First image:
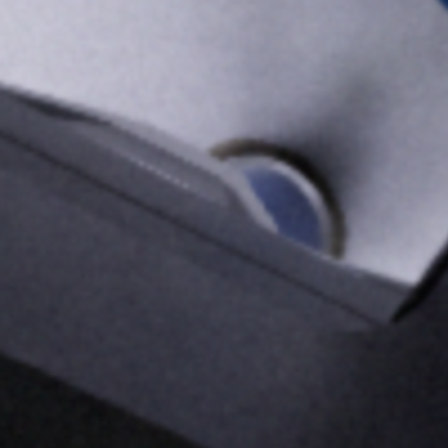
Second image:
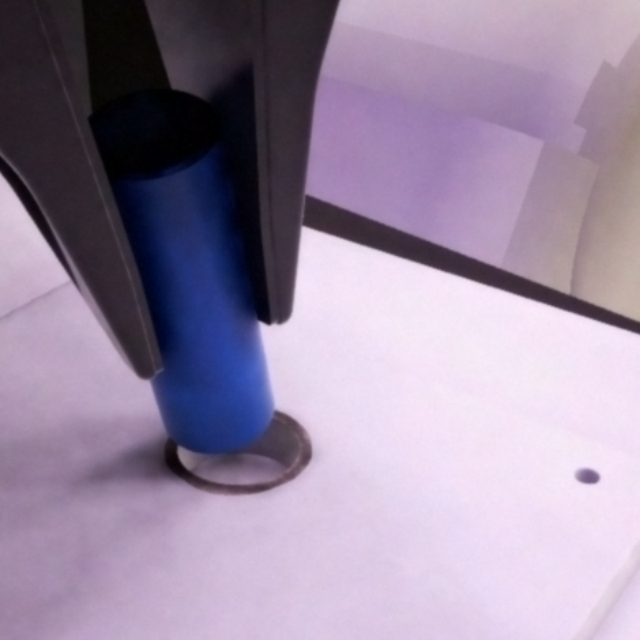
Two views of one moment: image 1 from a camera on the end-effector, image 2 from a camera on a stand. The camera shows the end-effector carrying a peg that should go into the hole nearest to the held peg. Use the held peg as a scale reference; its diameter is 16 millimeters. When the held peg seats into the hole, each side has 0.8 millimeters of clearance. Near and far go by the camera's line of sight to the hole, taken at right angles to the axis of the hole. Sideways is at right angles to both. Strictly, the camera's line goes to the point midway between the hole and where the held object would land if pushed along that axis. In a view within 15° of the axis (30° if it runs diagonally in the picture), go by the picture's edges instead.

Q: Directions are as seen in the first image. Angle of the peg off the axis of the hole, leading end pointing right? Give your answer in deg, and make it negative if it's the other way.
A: 14

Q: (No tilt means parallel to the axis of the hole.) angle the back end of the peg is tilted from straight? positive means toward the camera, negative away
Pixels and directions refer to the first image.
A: +11°

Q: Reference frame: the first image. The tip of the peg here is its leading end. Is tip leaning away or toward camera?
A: away

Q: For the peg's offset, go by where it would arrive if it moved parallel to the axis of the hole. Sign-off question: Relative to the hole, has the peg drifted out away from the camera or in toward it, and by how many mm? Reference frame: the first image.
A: In toward the camera, 2.7 mm

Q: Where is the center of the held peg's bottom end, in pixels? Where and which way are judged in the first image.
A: (257, 235)

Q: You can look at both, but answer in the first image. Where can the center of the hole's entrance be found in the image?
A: (261, 224)

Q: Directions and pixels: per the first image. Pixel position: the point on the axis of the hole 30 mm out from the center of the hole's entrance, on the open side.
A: (153, 342)

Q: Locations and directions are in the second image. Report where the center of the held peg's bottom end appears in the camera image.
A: (219, 411)

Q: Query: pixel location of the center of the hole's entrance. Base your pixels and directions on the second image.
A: (238, 447)

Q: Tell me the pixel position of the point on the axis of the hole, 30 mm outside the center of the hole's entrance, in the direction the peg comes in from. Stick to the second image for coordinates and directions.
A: (235, 262)

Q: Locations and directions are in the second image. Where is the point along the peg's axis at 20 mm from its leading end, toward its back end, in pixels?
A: (194, 313)

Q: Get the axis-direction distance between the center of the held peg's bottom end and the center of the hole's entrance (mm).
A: 6.4

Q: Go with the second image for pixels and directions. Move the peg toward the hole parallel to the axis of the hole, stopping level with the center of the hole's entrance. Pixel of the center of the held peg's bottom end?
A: (220, 447)

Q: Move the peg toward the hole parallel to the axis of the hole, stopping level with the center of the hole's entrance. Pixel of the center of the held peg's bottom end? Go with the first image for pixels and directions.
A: (277, 213)
